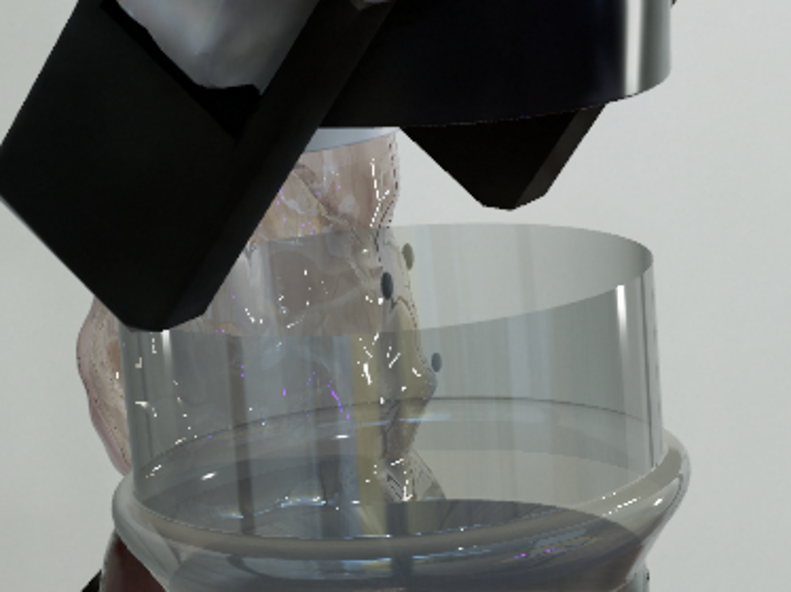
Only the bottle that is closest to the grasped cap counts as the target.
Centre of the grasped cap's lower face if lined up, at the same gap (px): [367, 83]
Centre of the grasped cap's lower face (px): [376, 75]
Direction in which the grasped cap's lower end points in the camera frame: [0.03, 0.97, 0.26]
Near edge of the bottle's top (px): [403, 544]
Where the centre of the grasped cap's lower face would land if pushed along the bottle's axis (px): [406, 447]
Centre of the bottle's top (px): [397, 462]
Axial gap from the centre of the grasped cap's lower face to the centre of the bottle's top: 34.3 mm

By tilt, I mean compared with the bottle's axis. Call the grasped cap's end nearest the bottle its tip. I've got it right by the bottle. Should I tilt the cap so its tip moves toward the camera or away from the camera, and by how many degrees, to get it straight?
Tip toward the camera, 2°

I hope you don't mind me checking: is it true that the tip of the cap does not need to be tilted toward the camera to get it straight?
No

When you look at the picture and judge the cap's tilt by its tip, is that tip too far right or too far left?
The tip is too far left.

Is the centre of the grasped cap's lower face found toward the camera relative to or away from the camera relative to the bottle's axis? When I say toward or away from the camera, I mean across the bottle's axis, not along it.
Away

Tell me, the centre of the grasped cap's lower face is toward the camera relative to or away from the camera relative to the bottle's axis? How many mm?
Away, 5.3 mm

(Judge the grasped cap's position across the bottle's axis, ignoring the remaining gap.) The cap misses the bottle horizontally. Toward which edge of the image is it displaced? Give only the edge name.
right

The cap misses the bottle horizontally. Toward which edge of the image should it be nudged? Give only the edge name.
left
